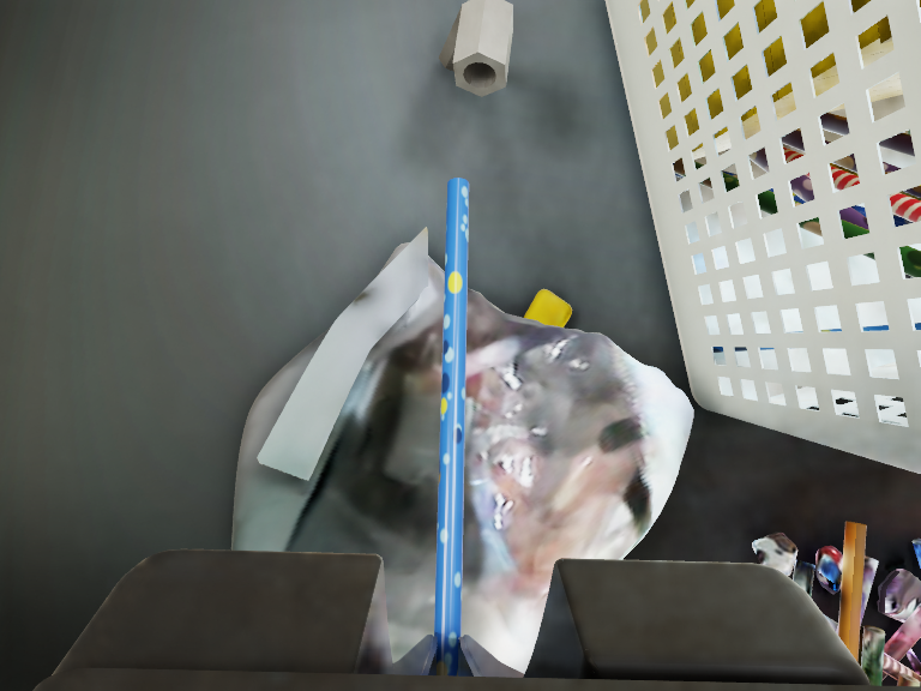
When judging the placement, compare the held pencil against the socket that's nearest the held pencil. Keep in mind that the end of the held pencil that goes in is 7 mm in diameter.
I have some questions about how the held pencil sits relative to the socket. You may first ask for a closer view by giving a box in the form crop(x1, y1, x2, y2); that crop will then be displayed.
crop(300, 0, 610, 310)
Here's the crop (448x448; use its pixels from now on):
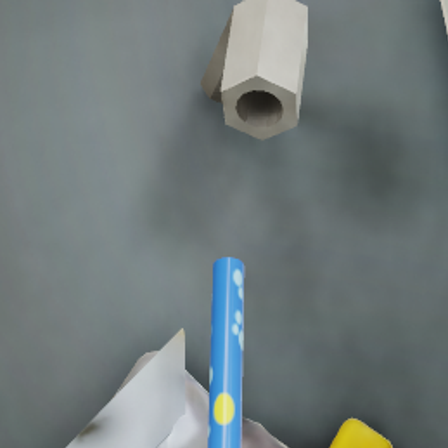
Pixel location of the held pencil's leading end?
(228, 265)
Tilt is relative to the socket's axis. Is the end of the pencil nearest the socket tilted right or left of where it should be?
left
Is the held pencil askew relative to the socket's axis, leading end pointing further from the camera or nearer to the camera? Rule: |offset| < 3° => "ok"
ok
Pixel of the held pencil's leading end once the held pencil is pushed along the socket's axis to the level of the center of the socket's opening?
(247, 136)
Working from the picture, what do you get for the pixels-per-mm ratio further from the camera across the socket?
3.4
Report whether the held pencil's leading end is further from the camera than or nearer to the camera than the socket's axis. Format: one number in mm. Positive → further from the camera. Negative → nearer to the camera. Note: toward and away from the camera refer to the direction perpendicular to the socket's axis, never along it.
+9
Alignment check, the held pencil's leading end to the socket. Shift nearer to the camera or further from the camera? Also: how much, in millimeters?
9 mm nearer
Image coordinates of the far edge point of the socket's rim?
(256, 127)
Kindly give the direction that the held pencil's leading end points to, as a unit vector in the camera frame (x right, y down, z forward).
[0.02, -0.96, 0.29]
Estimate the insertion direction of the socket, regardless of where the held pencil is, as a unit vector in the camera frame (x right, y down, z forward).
[0.12, -0.94, 0.31]
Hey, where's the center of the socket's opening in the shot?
(259, 109)
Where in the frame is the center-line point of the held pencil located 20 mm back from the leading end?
(226, 347)
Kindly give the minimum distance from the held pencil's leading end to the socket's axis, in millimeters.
9
